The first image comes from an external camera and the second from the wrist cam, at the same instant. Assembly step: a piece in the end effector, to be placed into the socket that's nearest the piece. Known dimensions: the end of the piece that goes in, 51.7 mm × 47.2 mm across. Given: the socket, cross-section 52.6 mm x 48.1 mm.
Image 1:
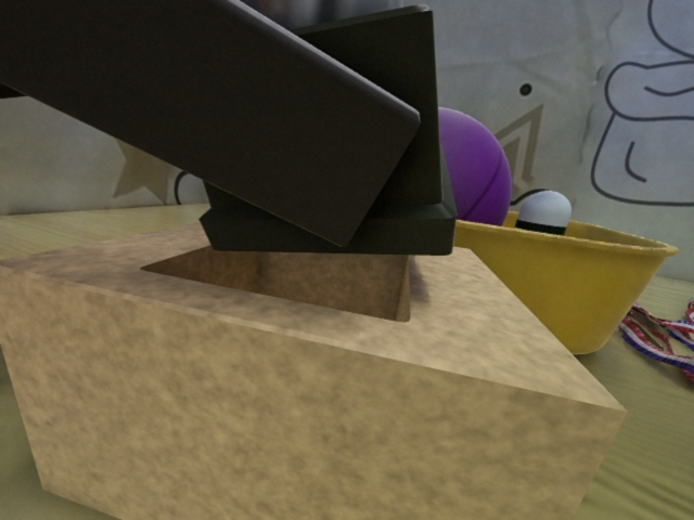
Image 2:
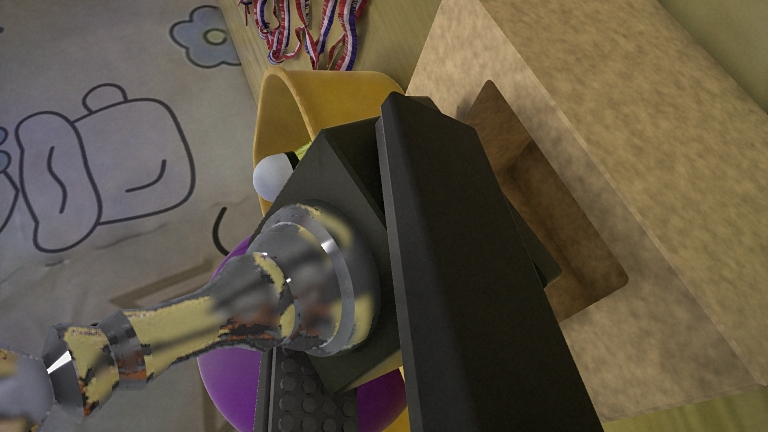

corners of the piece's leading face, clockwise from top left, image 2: (426, 92), (565, 273), (431, 359), (334, 207)
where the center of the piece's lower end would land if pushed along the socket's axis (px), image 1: (338, 255)
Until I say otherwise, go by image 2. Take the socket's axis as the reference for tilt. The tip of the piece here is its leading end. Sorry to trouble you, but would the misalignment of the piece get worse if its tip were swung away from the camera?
Yes
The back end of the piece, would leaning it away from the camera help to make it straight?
Yes
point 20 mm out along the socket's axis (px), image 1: (312, 179)
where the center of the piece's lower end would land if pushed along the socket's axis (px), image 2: (474, 219)
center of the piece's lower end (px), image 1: (343, 203)
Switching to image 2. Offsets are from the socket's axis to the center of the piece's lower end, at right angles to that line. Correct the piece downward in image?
Yes
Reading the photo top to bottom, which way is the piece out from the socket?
Toward the top
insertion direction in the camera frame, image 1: [-0.11, 0.95, 0.29]
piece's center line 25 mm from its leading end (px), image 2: (360, 260)
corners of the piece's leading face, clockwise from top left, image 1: (209, 250), (289, 177), (440, 169), (453, 256)
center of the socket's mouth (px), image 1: (306, 258)
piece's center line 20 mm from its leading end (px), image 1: (332, 122)
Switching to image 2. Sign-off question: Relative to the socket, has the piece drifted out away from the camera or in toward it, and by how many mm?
Out away from the camera, 9.9 mm
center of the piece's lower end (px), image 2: (428, 234)
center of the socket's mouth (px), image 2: (500, 225)
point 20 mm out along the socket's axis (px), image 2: (432, 248)
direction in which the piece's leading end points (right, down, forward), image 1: [0.12, 0.81, 0.57]
